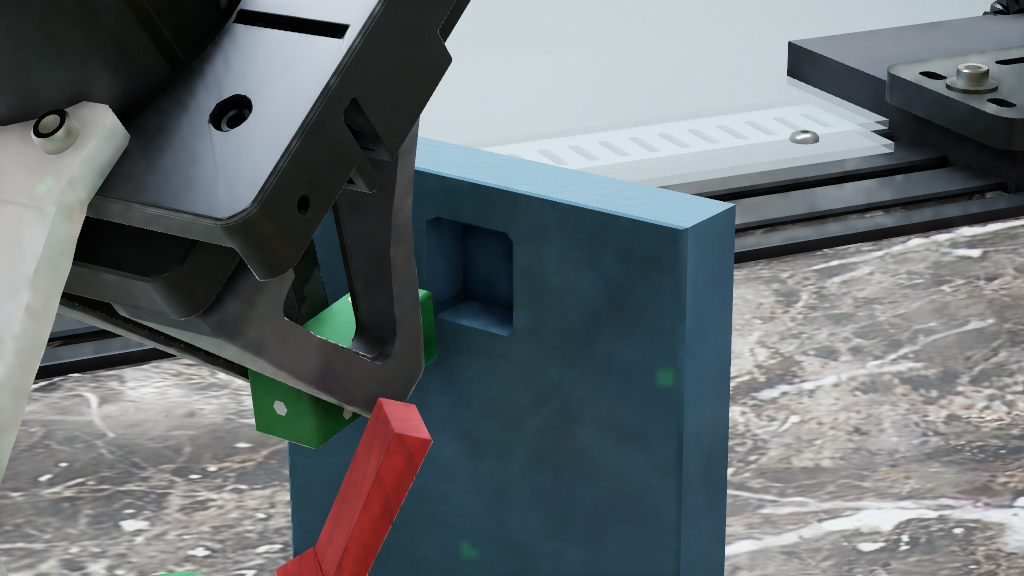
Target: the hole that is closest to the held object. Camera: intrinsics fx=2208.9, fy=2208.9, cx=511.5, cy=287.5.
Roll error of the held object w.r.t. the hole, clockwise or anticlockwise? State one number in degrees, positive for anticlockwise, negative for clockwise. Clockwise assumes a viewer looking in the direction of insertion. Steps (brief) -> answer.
Across its leading end, its midline runs from (402, 281) to (409, 350)
Matched to the hole, that would run from (401, 281) to (409, 350)
So it's rolled about 1° clockwise
=> -1
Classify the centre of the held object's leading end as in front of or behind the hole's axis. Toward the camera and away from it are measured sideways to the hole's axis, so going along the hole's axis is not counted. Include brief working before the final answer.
Leading end at (405, 316), hole at (469, 275)
Gap along the axis ≈ 7.3 mm
Pushed straight in, it lands at (431, 304)
Its miss has a component of 46.4 px away from the viewer
Scale that way ≈ 4.08 px/mm
Offset = 46.4 / 4.08 = 11.4 mm
=> behind
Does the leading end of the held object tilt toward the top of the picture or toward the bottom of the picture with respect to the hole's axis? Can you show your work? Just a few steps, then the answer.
Leading end at (405, 316)
30 mm back along its center line: (302, 391)
If it were straight, that would be at (292, 368)
The difference has a component of 25.3 px toward the bottom of the picture
At about 5.94 px/mm, that's 25.3 / 5.94 = 4.3 mm
Its rear end leans asin(4.3 / 30) = 8° that way, so its leading end points toward the top of the picture
=> up
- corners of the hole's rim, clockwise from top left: (425, 213), (512, 234), (513, 338), (427, 314)
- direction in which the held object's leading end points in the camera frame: [0.55, -0.42, 0.73]
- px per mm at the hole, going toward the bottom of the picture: 5.6
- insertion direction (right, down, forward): [0.60, -0.28, 0.75]
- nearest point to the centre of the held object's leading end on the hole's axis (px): (443, 287)
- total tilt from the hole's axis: 8 degrees
